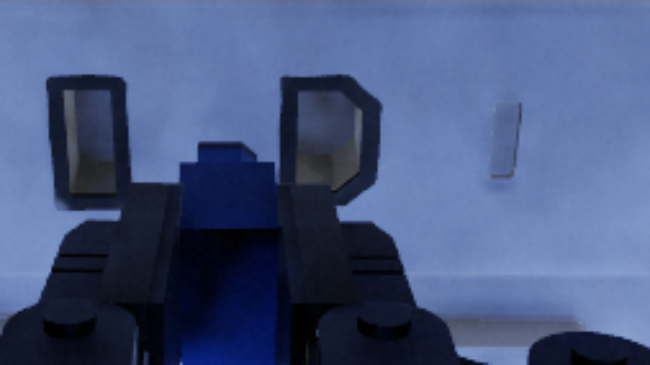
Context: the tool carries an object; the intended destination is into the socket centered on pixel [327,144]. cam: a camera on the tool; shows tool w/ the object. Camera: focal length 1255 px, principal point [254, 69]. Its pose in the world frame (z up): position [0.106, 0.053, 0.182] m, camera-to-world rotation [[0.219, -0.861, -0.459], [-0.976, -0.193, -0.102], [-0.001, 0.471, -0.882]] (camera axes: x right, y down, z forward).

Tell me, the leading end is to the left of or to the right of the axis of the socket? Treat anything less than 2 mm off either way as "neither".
left
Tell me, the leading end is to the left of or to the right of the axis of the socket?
left
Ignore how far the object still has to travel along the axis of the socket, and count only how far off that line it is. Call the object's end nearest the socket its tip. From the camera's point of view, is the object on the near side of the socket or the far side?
The near side.
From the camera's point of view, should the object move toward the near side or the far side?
Toward the far side.
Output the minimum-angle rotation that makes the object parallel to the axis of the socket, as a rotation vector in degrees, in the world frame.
[0, -5, 0]
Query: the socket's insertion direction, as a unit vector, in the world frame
[0.00, 0.00, -1.00]
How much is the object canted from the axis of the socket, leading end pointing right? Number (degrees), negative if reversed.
-1
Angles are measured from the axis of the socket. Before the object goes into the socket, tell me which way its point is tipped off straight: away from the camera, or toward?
Away
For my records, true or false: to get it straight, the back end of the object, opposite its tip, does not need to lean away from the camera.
False
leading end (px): [228, 195]
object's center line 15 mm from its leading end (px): [228, 252]
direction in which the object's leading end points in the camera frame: [-0.02, -0.40, 0.92]
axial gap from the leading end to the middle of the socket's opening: 20 mm
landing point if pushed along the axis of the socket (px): [230, 121]
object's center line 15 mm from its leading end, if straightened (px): [226, 260]
